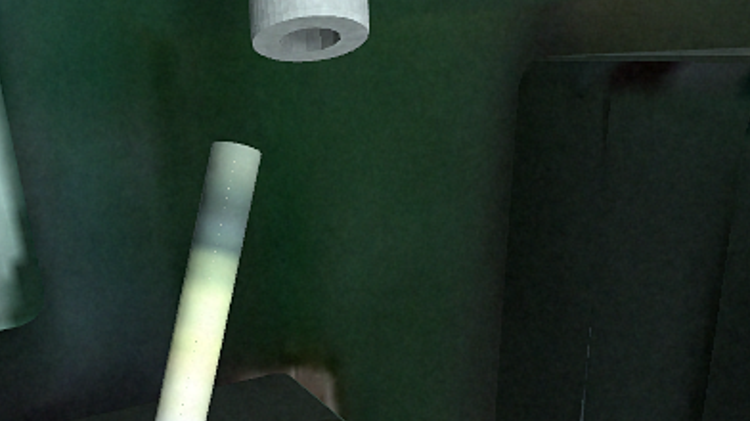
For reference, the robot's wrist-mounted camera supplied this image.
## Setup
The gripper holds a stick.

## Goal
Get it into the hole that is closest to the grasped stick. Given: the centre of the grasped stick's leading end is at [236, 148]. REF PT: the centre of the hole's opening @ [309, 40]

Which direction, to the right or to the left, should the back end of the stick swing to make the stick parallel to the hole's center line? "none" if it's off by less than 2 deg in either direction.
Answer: right
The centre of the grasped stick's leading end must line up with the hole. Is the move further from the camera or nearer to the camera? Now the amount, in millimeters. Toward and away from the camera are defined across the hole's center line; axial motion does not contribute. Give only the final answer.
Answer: nearer, 2.9 mm
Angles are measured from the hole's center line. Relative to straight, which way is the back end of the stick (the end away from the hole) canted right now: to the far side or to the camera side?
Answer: Far side
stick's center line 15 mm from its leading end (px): [204, 302]
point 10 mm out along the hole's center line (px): [315, 147]
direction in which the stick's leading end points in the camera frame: [0.20, -0.98, -0.03]
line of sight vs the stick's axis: 78.1 deg
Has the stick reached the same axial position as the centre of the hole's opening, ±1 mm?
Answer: no
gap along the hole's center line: 8.8 mm
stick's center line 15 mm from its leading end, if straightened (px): [244, 304]
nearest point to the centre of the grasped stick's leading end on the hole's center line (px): [314, 134]
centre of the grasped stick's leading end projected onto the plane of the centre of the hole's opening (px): [232, 57]
